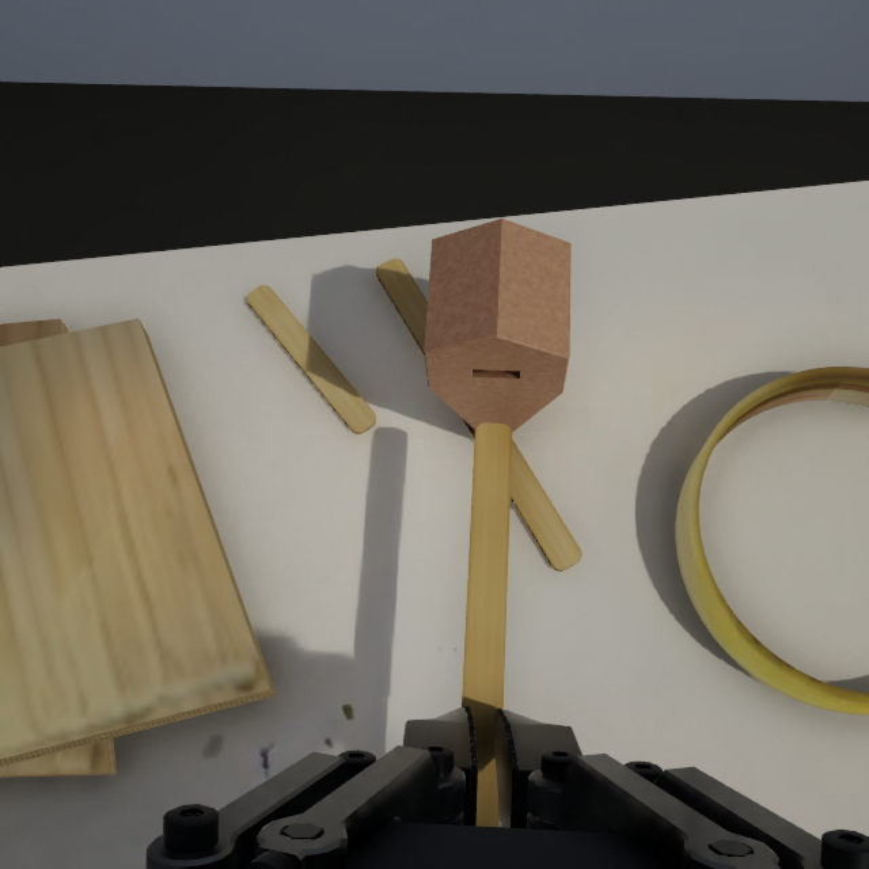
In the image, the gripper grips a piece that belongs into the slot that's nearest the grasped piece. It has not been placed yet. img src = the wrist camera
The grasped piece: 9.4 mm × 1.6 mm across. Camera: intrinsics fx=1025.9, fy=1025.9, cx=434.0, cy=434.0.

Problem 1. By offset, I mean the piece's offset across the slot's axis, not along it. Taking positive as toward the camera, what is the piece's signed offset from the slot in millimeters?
-5.3 mm

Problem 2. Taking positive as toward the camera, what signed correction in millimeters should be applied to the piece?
+5.3 mm
